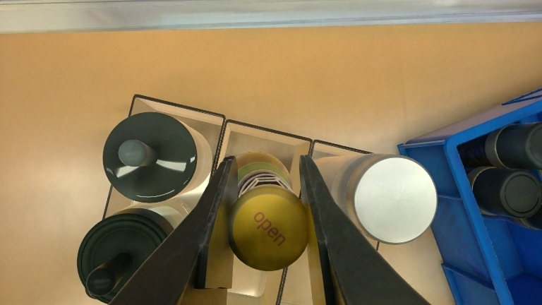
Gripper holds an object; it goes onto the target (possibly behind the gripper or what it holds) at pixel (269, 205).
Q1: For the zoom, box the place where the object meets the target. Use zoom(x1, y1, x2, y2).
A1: zoom(210, 140, 350, 280)
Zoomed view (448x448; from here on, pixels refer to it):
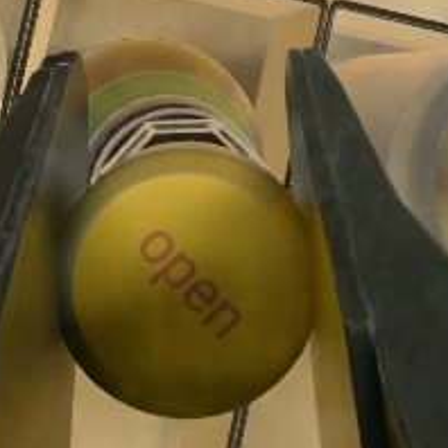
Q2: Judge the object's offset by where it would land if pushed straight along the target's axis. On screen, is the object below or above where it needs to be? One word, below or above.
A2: below
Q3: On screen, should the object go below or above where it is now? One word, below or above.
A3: above
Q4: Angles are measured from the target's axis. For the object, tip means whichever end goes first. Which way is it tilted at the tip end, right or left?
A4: right
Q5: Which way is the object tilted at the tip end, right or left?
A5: Right
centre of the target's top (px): [188, 207]
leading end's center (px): [187, 265]
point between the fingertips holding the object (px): [181, 52]
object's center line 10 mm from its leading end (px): [185, 281]
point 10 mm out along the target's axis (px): [196, 217]
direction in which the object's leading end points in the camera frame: [0.02, 0.02, 1.00]
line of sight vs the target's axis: 9.5 degrees
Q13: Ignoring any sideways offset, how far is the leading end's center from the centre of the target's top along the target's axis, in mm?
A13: Unclear from nearly end-on: probably 1 to 18 mm. A side view would settle it.
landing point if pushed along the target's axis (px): [177, 246]
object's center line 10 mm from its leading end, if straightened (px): [196, 280]
